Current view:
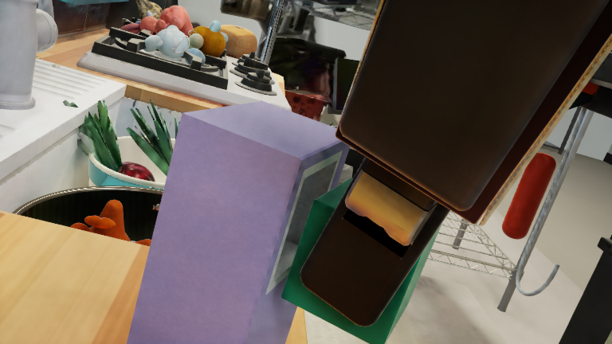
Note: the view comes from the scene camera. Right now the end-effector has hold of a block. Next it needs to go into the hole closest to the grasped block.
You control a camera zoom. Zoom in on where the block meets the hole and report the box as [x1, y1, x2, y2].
[210, 90, 450, 330]
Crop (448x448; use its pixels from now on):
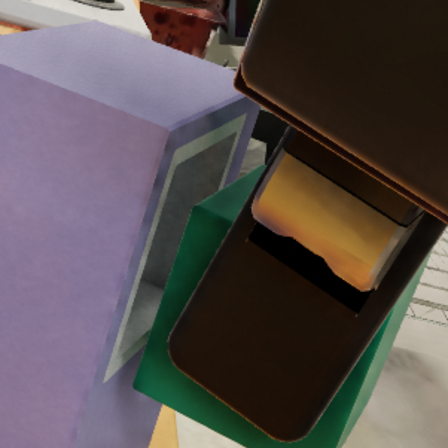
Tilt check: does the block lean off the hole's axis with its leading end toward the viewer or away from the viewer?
Away
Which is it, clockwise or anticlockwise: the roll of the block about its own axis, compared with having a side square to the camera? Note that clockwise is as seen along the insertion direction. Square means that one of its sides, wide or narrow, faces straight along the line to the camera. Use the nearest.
Anticlockwise
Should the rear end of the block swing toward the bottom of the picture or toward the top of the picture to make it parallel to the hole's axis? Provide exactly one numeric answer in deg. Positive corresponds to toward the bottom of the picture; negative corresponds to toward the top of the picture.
-2.6
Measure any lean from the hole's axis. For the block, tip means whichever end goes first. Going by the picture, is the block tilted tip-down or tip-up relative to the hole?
tip-up
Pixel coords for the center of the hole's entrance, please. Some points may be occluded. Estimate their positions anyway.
[179, 239]
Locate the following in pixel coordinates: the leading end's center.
[199, 269]
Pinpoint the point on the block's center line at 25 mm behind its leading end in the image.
[354, 343]
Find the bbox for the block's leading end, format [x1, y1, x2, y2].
[129, 162, 261, 389]
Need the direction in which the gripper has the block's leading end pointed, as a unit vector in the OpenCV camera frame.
[-0.87, -0.39, 0.29]
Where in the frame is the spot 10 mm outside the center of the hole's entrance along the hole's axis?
[241, 264]
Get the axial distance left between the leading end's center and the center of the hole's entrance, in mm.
4.2 mm
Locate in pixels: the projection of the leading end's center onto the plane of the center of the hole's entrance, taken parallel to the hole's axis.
[173, 258]
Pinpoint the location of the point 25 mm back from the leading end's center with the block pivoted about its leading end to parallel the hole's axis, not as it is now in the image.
[357, 336]
